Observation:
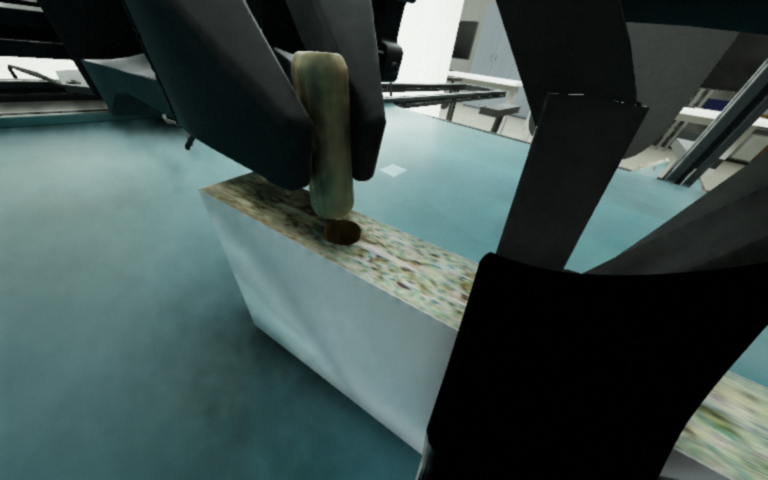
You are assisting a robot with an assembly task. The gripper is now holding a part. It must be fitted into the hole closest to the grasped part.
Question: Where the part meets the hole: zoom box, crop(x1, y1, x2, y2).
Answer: crop(240, 0, 510, 270)
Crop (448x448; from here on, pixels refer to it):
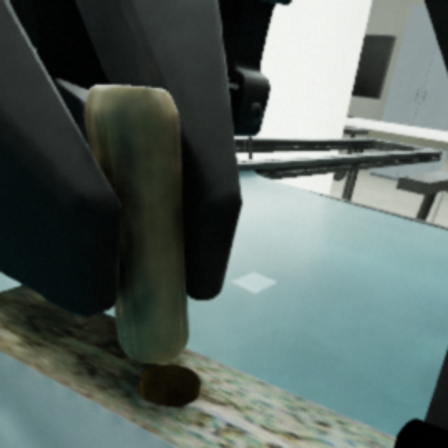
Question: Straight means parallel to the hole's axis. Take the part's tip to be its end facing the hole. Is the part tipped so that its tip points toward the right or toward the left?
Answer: Its tip points toward the right.
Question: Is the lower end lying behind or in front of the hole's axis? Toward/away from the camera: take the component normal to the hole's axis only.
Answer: behind
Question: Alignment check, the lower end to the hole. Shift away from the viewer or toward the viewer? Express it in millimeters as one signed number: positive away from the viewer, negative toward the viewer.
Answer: -2.7
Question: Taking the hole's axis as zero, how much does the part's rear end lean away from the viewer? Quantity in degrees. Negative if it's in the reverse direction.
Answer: +5
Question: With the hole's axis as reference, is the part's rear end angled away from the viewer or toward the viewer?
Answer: away
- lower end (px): (156, 352)
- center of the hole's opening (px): (169, 384)
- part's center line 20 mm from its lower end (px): (136, 153)
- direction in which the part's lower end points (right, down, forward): [-0.03, 0.83, 0.56]
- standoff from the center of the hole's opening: 2.7 mm
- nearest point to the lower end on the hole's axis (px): (169, 365)
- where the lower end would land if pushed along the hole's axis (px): (156, 371)
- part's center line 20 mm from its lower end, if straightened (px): (149, 156)
